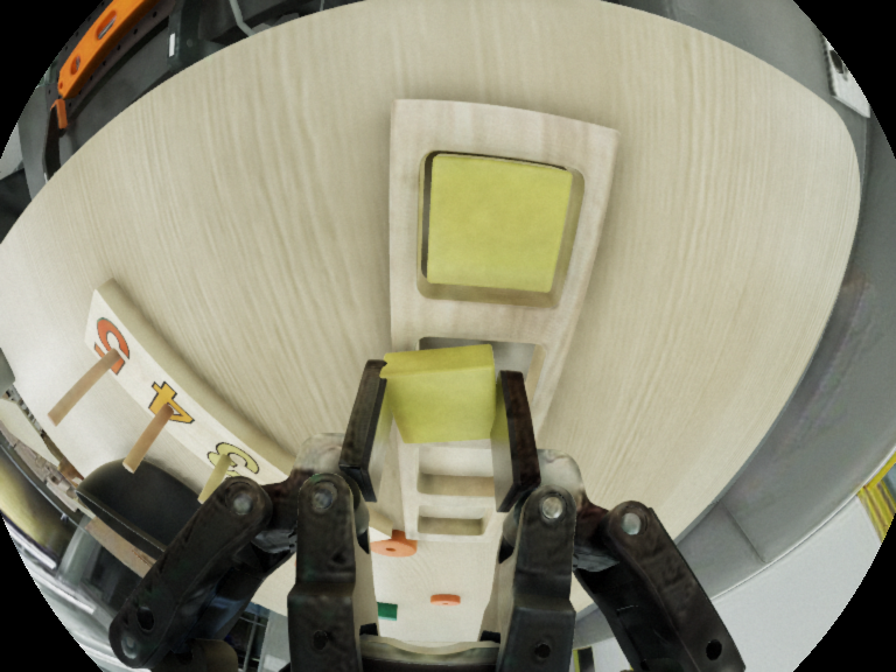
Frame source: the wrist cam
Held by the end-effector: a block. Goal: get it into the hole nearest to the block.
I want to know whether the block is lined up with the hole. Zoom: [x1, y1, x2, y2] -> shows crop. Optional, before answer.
[250, 150, 590, 490]
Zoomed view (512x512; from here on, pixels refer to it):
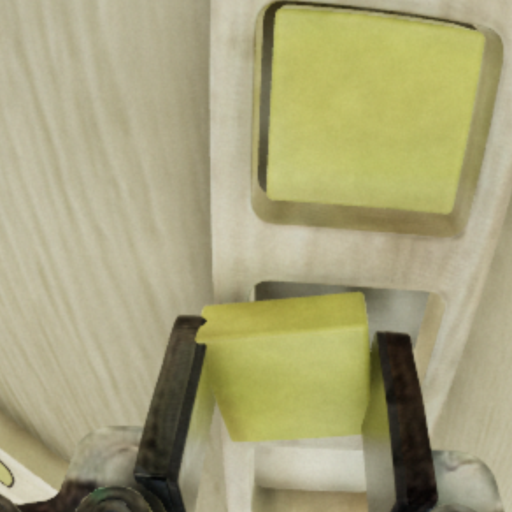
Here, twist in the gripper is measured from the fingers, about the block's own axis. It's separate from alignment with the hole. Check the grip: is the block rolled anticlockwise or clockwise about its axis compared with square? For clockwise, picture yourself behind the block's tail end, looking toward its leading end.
Anticlockwise
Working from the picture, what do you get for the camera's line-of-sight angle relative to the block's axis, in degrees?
44.6 degrees
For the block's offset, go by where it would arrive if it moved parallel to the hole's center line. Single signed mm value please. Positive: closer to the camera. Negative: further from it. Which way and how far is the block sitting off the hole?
2.8
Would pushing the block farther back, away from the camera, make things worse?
No
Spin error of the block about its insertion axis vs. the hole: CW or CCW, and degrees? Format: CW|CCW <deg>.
CCW 11.5
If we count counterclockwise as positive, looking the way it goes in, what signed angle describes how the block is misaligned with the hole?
11.5°
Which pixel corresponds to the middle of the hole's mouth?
[340, 361]
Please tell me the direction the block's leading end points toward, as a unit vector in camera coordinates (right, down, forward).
[0.02, -0.59, 0.81]
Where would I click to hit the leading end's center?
[292, 355]
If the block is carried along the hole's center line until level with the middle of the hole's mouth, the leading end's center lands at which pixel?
[292, 352]
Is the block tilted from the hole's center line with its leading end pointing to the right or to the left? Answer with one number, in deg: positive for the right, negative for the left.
0.2
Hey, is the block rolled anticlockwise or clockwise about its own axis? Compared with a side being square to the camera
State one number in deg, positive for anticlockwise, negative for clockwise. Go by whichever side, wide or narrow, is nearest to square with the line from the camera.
9.7
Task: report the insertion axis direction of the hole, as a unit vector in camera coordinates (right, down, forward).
[0.02, -0.55, 0.84]
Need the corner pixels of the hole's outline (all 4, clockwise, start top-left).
[249, 279], [450, 293], [410, 422], [248, 414]
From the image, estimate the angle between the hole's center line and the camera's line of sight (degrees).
42.8 degrees
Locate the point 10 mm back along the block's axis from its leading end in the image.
[291, 391]
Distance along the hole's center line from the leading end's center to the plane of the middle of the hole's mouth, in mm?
1.0 mm
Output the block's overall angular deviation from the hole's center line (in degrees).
2.6 degrees
